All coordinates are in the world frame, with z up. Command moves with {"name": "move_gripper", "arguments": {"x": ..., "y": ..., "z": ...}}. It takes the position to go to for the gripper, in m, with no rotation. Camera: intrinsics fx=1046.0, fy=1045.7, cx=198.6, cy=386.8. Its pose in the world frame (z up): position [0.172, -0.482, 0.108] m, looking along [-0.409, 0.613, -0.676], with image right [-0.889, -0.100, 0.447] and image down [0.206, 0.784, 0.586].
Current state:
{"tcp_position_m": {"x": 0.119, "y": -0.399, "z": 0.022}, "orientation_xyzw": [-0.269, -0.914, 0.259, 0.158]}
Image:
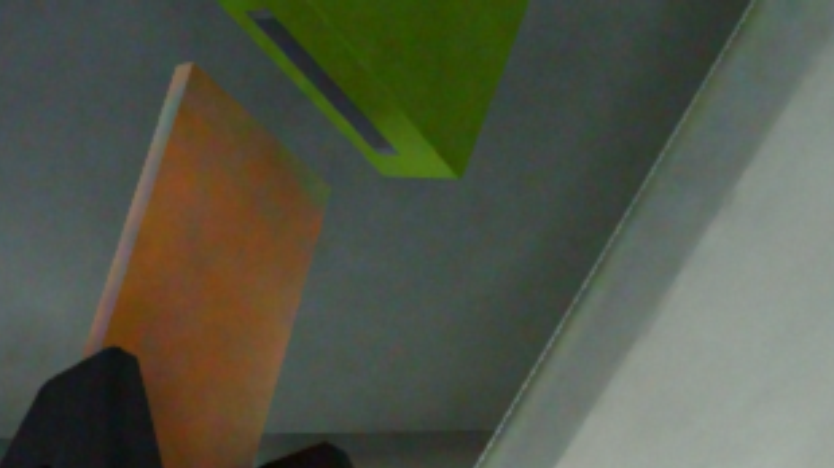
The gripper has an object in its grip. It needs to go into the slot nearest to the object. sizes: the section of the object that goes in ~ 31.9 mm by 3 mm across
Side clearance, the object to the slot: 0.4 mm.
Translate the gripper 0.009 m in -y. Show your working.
Now at {"x": 0.119, "y": -0.399, "z": 0.022}
Move by {"x": 0.000, "y": -0.009, "z": 0.000}
x: 0.119 + 0.000 = 0.119
y: -0.399 - 0.009 = -0.408
z: 0.022 + 0.000 = 0.022
Answer: {"name": "move_gripper", "arguments": {"x": 0.119, "y": -0.408, "z": 0.022}}
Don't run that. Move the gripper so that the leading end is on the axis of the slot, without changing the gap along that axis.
{"name": "move_gripper", "arguments": {"x": 0.113, "y": -0.396, "z": 0.025}}
